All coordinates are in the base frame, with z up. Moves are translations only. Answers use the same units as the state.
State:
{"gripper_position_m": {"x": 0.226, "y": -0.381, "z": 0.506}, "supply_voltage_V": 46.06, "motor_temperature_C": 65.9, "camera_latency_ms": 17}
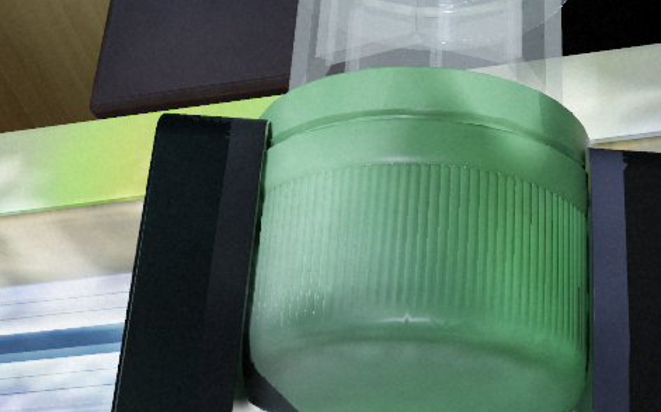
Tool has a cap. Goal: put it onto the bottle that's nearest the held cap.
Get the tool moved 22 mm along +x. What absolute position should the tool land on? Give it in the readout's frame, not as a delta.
{"x": 0.248, "y": -0.381, "z": 0.506}
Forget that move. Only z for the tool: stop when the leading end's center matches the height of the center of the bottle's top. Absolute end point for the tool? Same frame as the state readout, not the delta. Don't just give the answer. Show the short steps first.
Now at {"x": 0.226, "y": -0.381, "z": 0.506}
Move by {"x": 0.000, "y": 0.000, "z": -0.003}
x: 0.226 + 0.000 = 0.226
y: -0.381 + 0.000 = -0.381
z: 0.506 - 0.003 = 0.503
Answer: {"x": 0.226, "y": -0.381, "z": 0.503}
